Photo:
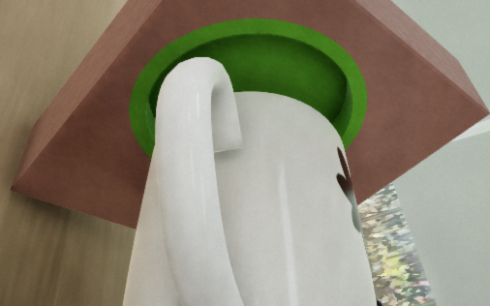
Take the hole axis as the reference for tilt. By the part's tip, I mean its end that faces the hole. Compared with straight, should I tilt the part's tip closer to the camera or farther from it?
Closer to the camera.
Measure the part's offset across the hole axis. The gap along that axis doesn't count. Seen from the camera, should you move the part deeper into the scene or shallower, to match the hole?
Shallower
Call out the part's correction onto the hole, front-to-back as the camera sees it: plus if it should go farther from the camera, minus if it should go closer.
-18.1 mm
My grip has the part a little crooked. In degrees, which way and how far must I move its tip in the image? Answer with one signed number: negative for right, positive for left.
3°
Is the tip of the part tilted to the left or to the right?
The tip is tilted to the right.
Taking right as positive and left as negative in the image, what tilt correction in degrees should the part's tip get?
-3°
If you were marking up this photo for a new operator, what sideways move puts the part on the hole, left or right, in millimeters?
Right, 2.3 mm
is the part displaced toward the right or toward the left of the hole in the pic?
toward the left
